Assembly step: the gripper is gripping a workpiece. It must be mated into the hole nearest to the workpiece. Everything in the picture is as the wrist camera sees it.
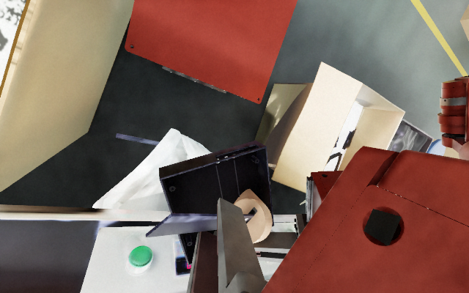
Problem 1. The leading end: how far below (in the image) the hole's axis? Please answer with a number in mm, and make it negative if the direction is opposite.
0.6
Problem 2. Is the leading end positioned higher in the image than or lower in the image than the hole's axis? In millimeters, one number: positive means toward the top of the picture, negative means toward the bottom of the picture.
-0.6
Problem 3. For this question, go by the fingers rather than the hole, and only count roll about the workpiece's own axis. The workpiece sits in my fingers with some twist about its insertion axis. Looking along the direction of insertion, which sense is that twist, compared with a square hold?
Clockwise
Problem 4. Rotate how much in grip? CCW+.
+19.9°
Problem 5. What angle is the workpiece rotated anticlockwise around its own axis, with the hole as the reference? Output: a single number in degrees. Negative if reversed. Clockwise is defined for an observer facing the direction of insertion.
-12.6
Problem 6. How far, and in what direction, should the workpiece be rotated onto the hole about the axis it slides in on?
12.6 degrees counterclockwise
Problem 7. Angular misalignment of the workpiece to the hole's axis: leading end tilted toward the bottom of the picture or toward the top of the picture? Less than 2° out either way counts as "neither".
neither
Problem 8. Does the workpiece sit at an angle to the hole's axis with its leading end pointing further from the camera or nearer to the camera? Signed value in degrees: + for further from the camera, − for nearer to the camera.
0.1
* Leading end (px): (245, 220)
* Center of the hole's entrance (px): (245, 220)
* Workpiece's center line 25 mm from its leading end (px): (233, 221)
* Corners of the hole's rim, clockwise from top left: (252, 209), (255, 212), (239, 231), (236, 227)
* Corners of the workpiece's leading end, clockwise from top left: (237, 225), (254, 213), (254, 215), (237, 227)
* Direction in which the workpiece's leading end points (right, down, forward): [0.51, 0.30, 0.80]
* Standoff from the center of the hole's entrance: 0.2 mm
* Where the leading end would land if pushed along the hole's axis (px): (245, 220)
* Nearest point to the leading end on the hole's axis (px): (245, 220)
